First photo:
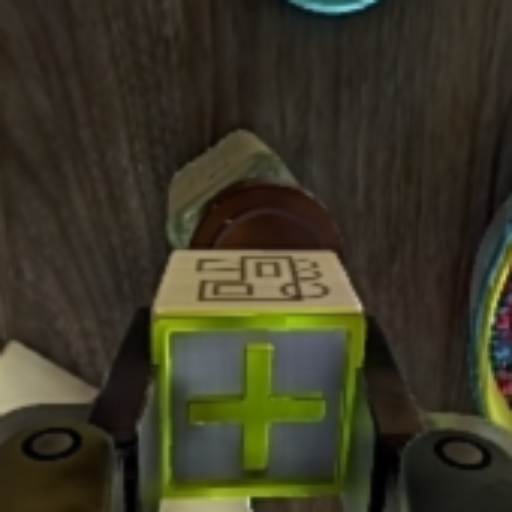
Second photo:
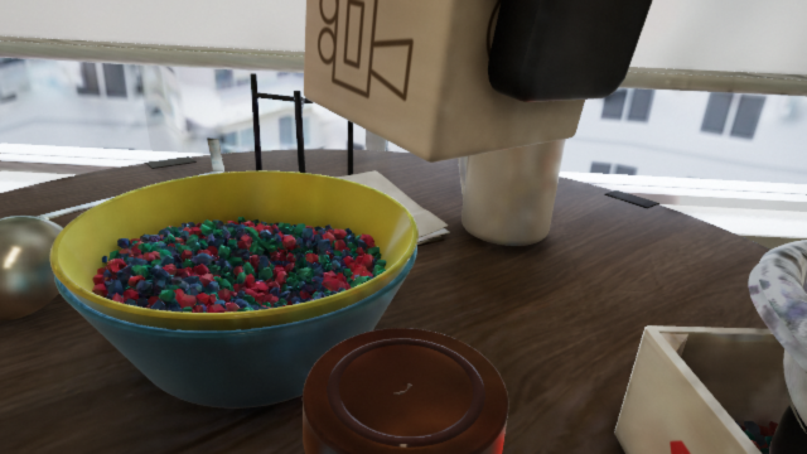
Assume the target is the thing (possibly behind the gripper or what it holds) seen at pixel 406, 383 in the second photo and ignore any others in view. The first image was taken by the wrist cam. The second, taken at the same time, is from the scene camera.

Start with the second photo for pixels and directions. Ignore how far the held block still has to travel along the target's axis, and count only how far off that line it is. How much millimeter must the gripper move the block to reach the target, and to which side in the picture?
1.9 mm to the left
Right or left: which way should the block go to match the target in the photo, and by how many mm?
Left, 1.9 mm
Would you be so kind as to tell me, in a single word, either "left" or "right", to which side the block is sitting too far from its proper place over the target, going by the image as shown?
right
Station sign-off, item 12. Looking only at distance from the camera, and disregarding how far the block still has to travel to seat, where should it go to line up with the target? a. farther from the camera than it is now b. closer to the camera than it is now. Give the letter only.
a
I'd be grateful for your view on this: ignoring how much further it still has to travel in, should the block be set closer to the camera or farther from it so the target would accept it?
farther
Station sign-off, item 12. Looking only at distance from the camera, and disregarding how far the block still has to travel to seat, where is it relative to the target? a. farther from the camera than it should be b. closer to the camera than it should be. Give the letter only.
b
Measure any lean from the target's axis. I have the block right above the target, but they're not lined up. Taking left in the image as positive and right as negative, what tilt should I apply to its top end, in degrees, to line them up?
4.2°
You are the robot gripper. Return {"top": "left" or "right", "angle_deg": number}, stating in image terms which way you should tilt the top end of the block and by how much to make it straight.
{"top": "left", "angle_deg": 4.2}
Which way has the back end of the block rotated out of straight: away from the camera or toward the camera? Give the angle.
Toward the camera, 3.7°
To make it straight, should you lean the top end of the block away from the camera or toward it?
away
